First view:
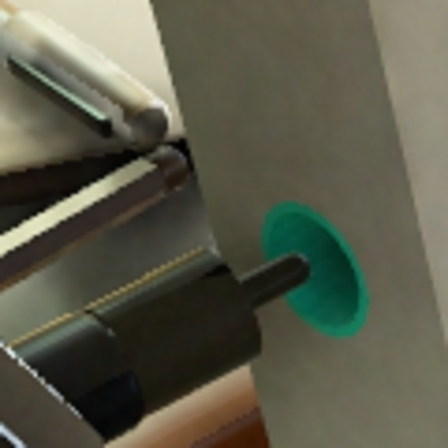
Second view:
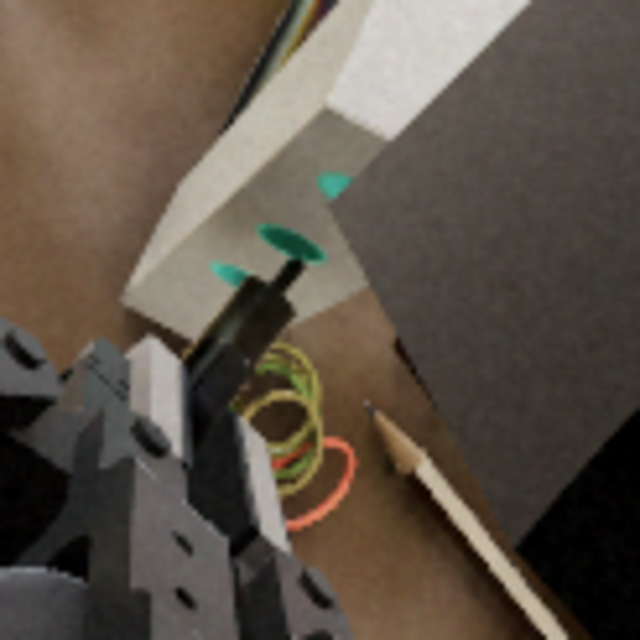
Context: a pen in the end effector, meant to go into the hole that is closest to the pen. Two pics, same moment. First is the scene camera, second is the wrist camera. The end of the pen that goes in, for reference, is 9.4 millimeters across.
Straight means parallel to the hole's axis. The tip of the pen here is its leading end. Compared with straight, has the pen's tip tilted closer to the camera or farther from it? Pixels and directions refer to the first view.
Closer to the camera.
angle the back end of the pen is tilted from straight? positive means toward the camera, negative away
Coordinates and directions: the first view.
-13°
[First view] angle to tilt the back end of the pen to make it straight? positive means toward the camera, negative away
+13°
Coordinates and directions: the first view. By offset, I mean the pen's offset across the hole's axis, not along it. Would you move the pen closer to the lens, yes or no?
No
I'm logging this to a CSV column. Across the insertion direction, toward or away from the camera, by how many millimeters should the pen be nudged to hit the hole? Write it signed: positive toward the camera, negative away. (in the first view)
-2.7
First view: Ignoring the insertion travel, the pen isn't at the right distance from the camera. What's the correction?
Move it farther from the camera.
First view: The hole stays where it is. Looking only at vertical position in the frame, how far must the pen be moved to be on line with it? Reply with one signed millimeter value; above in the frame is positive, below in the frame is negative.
-0.8 mm
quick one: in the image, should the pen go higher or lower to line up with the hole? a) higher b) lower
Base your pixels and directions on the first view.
b
